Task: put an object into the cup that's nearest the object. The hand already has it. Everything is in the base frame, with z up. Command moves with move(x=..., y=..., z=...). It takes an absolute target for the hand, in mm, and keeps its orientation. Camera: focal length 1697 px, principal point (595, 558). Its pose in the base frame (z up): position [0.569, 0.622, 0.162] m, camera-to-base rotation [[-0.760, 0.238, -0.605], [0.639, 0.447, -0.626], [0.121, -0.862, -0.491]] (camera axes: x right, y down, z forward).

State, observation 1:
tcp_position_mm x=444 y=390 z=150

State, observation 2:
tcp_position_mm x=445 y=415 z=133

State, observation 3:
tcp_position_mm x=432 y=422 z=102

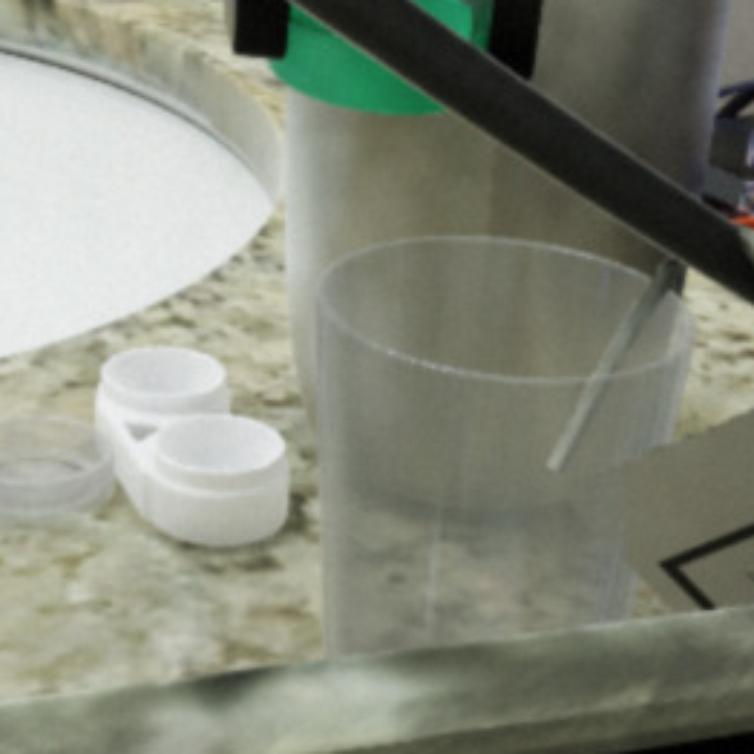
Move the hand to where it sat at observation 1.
move(x=444, y=390, z=150)
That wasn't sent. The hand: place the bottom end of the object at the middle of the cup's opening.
move(x=427, y=450, z=78)
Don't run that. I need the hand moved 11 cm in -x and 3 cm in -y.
move(x=322, y=392, z=102)
